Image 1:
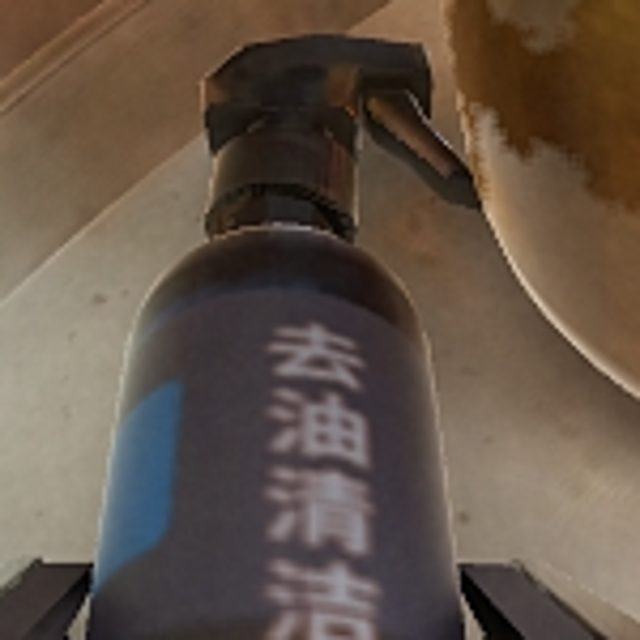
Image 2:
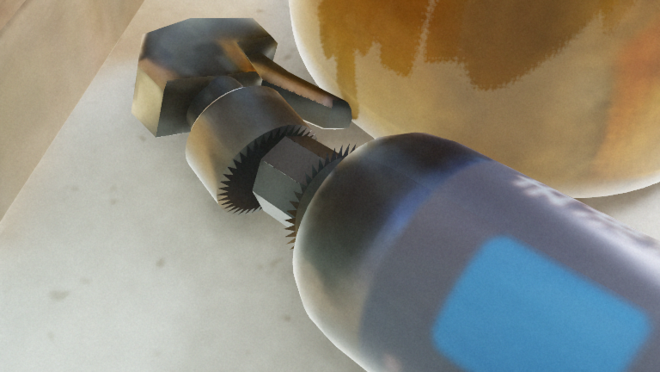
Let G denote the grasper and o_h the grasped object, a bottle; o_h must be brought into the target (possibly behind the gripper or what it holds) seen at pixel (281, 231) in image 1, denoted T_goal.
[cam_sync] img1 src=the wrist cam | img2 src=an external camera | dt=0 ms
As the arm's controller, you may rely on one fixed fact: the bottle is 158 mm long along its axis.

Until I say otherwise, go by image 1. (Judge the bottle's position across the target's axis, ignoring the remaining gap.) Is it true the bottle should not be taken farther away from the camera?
No

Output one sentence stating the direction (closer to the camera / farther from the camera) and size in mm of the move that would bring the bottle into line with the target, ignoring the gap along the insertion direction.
Move it 4.1 mm farther from the camera.

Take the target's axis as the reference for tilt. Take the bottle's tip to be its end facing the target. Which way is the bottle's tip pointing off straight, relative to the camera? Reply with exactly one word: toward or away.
away

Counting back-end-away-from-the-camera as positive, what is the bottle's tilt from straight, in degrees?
-16 degrees

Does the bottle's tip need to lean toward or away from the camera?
It needs to lean toward the camera.

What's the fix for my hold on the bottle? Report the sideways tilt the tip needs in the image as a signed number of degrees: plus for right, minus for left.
3°

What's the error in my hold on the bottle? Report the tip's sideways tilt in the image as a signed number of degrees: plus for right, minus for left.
-3°

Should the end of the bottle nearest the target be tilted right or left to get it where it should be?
right
